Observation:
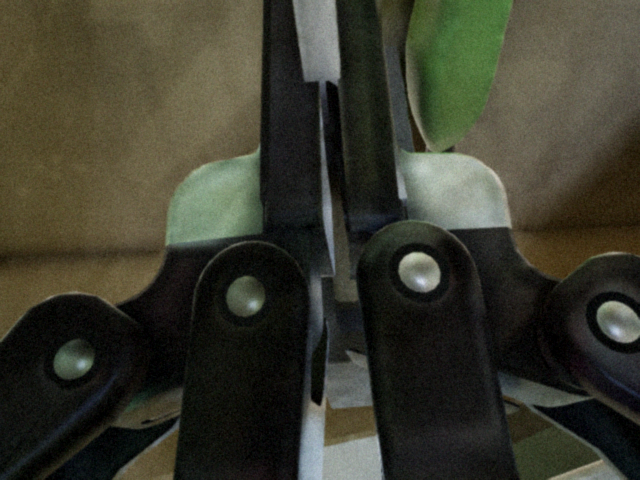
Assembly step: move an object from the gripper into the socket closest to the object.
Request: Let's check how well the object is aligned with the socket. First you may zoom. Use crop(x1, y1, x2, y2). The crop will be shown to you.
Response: crop(260, 220, 420, 380)
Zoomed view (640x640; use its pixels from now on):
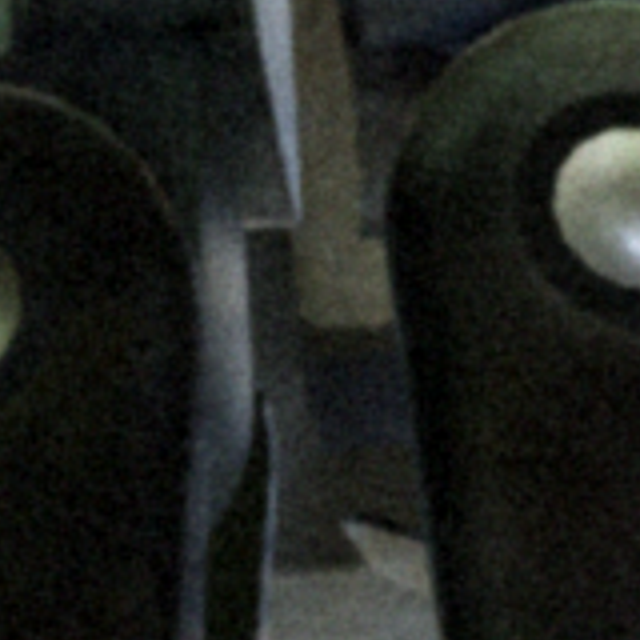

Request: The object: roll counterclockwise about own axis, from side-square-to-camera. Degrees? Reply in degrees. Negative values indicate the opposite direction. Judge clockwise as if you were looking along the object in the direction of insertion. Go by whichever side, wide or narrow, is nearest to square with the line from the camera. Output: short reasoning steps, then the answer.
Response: Across its leading end, its midline runs from [303, 316] to [395, 315]
Square to the camera, that would run from [303, 320] to [394, 311]
So it's rolled about 6° clockwise
Answer: -6

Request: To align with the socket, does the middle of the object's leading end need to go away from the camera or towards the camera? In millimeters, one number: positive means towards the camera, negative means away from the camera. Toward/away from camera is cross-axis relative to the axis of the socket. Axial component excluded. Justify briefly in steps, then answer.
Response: Leading end at [349, 316], socket at [376, 398]
Gap along the axis ≈ 3.0 mm
Pushed straight in, it lands at [353, 338]
Its miss has a component of 63.7 px away from the camera
Scale that way ≈ 18.32 px/mm
Offset = 63.7 / 18.32 = 3.5 mm
Answer: 3.5

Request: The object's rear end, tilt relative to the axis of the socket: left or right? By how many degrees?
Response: right, 2 deg

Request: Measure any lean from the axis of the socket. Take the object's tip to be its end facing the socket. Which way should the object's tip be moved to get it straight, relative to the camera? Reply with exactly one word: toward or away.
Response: away

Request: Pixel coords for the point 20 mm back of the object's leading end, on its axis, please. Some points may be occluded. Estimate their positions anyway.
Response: [324, 83]

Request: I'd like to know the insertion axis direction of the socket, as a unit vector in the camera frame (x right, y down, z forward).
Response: [0.12, 0.47, 0.87]

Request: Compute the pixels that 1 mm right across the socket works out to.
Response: 19.7

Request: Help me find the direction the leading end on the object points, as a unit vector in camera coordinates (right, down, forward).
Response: [0.09, 0.59, 0.80]

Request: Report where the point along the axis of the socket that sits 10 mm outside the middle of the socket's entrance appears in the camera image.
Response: [363, 324]

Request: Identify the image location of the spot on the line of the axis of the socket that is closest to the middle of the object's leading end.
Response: [372, 377]

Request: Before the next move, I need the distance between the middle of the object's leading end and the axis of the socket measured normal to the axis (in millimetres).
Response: 3.5 mm
